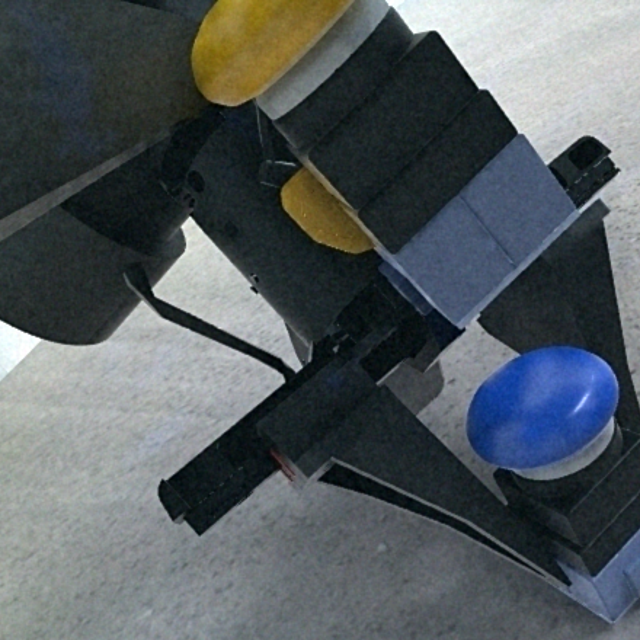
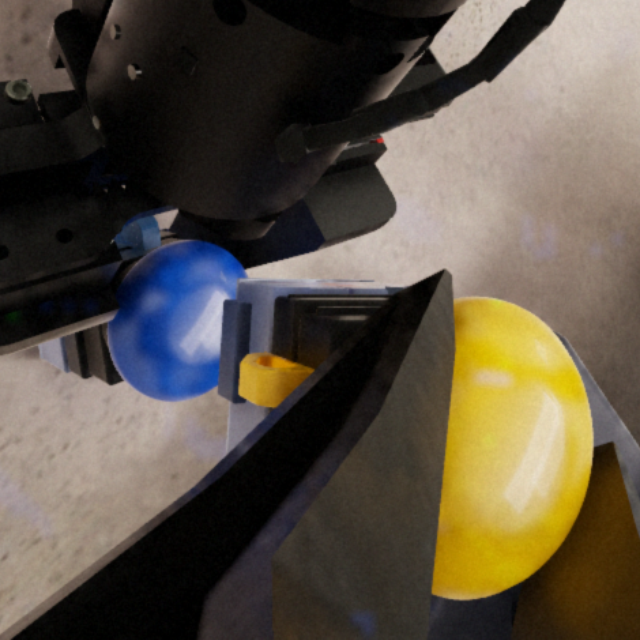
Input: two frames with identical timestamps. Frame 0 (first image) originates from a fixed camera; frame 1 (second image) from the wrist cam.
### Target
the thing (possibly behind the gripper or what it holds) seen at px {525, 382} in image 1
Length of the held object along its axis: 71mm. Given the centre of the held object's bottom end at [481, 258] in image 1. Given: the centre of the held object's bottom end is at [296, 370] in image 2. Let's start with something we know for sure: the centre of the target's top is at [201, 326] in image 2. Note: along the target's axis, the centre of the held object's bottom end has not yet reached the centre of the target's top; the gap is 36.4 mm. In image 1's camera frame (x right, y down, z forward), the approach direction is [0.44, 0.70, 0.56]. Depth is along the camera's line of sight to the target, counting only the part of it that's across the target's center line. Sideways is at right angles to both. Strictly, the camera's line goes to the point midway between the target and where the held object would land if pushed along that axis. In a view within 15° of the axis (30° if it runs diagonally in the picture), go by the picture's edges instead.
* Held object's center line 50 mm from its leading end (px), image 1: [325, 70]
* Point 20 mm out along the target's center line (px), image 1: [494, 320]
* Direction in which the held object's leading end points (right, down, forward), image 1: [0.62, 0.61, 0.49]
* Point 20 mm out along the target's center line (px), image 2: [244, 343]
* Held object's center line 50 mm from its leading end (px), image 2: [428, 420]
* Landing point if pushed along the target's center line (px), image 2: [212, 335]
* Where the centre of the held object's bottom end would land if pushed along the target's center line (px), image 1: [540, 378]
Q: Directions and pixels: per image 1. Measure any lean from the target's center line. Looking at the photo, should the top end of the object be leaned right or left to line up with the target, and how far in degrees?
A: Right, 12°
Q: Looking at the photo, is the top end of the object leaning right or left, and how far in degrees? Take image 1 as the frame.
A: Left, 12°
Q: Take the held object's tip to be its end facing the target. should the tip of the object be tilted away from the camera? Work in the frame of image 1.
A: yes
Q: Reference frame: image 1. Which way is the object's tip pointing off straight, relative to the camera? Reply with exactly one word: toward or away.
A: toward
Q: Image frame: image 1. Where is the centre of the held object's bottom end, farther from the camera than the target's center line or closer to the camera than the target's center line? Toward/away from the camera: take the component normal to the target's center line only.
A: Closer
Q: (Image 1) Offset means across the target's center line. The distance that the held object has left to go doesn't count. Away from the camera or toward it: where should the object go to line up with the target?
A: Away from it
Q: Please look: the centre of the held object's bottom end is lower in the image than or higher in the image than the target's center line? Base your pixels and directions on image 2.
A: Lower
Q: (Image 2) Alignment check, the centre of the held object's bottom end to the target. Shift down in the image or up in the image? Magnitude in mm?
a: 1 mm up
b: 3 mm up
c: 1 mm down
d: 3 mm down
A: a
